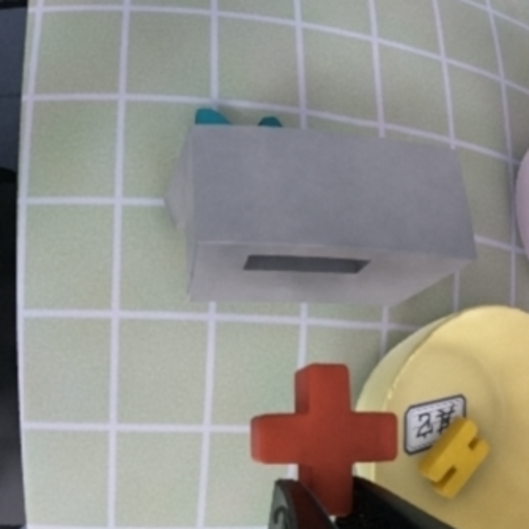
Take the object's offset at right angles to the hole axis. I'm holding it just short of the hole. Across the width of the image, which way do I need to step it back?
To the left.
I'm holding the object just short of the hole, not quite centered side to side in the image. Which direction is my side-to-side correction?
Leftward.
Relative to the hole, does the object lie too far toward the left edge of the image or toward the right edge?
It lies too far toward the right edge.
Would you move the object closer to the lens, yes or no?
No
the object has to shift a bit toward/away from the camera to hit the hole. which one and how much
away, 9.5 mm
